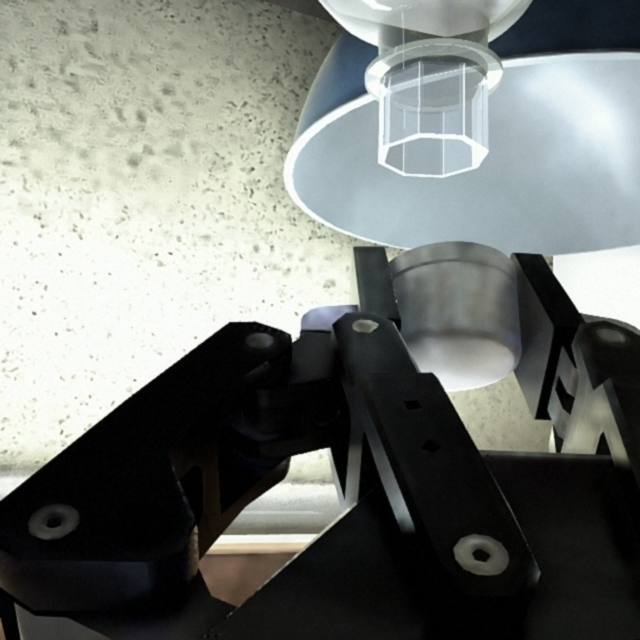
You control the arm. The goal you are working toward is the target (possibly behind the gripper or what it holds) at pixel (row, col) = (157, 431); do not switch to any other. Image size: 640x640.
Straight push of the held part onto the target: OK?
No. Tilt the held part's back end 3° to the left and 19° further from the camera, pivoting on its leading end. Move the held part 3.6 mm to the left. Then guide it straight on.
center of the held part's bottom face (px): (445,280)
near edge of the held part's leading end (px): (445,239)
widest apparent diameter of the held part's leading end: 139 px
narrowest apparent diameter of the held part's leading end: 73 px
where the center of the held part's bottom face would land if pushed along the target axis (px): (446,157)
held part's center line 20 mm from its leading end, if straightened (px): (445,366)
